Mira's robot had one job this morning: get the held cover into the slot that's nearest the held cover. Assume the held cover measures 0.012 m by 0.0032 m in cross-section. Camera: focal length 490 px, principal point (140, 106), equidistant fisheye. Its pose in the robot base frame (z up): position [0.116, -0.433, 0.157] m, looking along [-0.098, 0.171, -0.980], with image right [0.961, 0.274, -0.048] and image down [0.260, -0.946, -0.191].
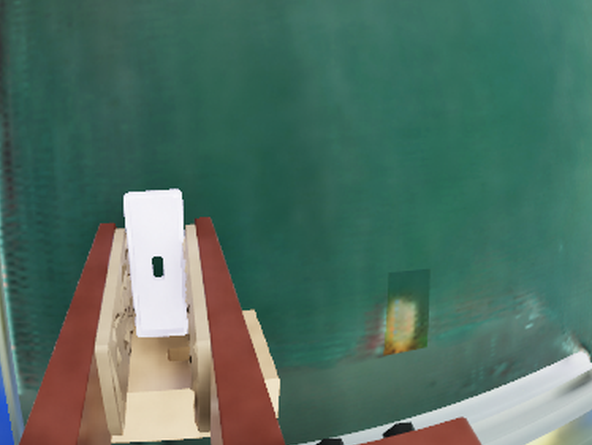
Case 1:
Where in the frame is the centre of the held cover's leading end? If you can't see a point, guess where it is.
(162, 332)
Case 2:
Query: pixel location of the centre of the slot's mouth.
(196, 352)
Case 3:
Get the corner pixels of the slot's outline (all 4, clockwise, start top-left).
(167, 348), (224, 343), (227, 355), (167, 361)
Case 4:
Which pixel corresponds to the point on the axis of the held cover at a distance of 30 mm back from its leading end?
(154, 219)
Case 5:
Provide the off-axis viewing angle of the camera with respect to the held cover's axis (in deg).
53°
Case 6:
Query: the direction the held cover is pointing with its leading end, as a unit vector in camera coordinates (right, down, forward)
[0.08, 0.98, 0.19]
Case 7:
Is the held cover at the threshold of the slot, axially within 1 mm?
No
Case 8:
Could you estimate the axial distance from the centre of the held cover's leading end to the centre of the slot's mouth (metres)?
0.0070 m
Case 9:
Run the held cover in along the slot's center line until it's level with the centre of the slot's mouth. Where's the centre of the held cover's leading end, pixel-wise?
(164, 355)
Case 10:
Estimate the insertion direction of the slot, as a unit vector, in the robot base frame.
[0.33, -0.89, -0.33]
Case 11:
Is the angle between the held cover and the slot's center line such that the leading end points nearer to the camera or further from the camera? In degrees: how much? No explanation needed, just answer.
Further, 3°
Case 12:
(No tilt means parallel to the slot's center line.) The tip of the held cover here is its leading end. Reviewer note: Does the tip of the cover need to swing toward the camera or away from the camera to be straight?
The tip needs to swing 3° toward the camera.
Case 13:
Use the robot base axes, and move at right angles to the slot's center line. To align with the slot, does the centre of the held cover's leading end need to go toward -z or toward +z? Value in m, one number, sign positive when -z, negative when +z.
0.0002
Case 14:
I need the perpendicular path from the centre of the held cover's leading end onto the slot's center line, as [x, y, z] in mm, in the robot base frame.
[7.2, 2.8, -0.2]
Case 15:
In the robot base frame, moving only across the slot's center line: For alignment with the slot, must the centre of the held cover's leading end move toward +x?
Yes
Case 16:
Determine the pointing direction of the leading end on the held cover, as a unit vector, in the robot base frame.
[0.31, -0.87, -0.37]
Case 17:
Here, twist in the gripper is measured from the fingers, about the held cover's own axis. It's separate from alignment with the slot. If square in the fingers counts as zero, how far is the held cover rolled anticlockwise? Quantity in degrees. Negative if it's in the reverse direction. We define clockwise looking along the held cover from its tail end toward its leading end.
1
